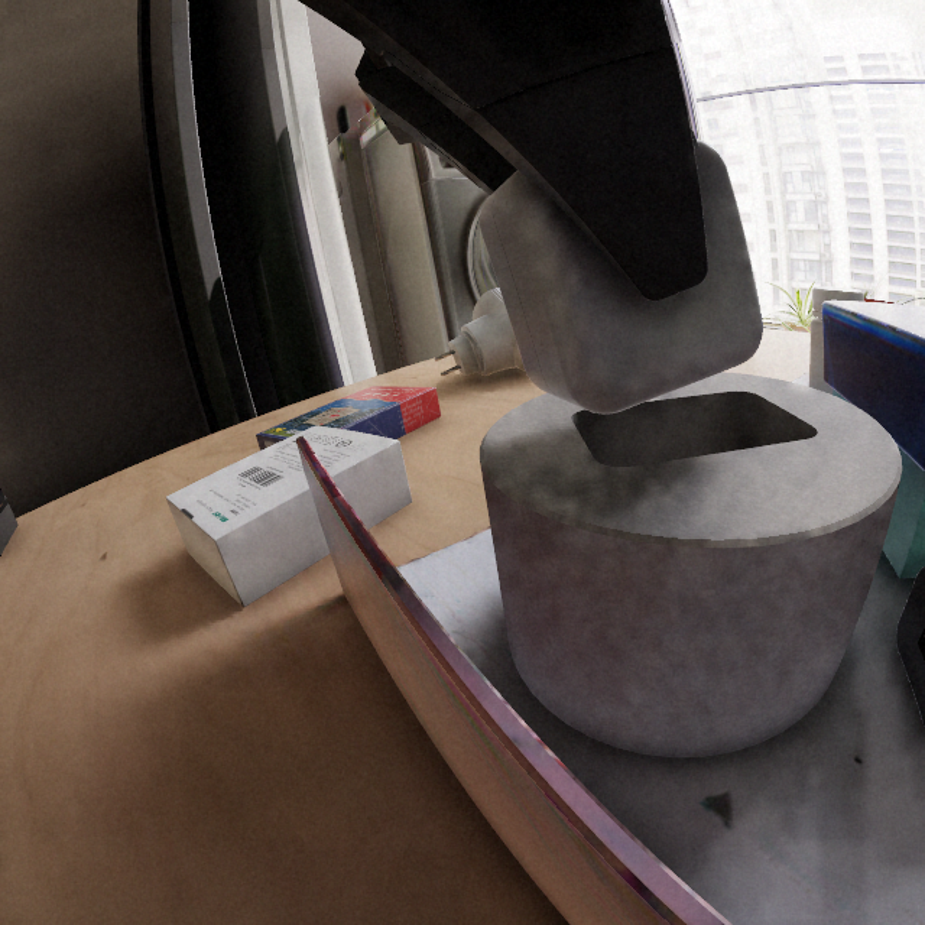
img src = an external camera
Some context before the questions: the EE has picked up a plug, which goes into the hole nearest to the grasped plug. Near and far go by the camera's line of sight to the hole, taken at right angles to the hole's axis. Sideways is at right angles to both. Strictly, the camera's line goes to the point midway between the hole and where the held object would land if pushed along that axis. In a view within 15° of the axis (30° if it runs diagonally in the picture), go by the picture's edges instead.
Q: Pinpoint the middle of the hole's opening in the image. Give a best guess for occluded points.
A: [691, 421]
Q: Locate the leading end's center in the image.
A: [651, 378]
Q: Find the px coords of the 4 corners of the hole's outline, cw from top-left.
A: [567, 412], [748, 389], [828, 435], [601, 470]
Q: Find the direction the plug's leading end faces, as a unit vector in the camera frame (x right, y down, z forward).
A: [0.31, 0.89, 0.34]
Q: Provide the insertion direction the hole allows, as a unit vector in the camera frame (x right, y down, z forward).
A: [0.16, 0.91, 0.38]
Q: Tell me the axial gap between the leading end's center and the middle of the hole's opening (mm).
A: 8.4 mm
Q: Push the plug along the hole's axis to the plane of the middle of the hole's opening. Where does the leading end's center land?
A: [652, 420]
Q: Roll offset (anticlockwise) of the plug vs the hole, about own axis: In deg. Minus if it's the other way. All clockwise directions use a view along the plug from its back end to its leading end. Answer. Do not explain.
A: +14
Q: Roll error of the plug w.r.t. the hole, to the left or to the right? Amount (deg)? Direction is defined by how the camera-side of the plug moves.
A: right, 14°
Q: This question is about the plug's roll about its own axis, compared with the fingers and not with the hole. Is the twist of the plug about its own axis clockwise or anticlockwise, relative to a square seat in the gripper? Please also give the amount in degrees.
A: anticlockwise, 15°
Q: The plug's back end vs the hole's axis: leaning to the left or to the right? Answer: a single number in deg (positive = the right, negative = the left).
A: -9
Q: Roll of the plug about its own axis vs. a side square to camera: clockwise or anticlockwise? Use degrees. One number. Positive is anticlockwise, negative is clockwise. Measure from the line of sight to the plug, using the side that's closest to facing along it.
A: +30
